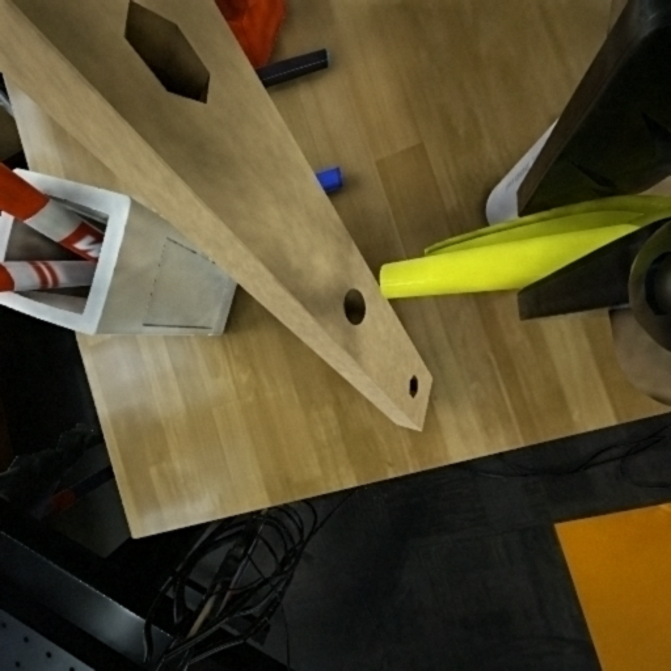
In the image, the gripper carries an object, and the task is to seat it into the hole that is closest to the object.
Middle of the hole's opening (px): [355, 306]
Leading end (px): [384, 281]
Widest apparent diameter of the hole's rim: 37 px
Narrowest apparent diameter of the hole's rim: 21 px
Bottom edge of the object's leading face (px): [386, 298]
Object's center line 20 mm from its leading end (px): [455, 272]
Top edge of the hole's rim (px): [352, 288]
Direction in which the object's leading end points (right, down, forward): [-0.85, 0.00, 0.52]
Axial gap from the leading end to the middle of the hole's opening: 15.0 mm
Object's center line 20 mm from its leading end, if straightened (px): [454, 268]
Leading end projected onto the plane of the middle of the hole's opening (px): [348, 289]
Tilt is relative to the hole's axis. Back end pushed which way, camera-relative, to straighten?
Toward the camera.
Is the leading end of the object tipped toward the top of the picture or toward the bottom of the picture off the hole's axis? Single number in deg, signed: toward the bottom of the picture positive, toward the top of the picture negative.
-3
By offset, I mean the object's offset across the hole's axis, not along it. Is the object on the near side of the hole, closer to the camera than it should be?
Yes
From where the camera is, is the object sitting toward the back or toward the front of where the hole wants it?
front
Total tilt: 10°
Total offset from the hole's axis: 7.6 mm
